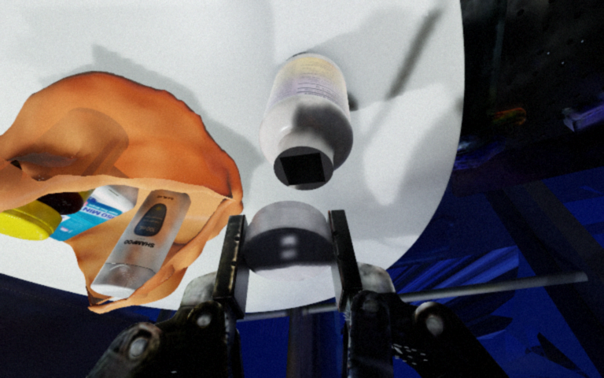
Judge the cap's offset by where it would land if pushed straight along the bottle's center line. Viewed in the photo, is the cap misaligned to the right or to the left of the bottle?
Left
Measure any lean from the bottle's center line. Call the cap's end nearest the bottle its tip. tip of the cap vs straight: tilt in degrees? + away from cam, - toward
+8°
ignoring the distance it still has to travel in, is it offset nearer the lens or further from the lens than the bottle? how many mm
further from the lens, 9.9 mm
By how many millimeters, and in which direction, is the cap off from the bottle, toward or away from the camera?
9.9 mm away from the camera
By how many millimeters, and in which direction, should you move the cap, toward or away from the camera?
9.9 mm toward the camera
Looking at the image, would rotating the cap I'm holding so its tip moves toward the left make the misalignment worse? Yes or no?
Yes
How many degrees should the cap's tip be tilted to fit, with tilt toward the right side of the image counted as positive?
4°
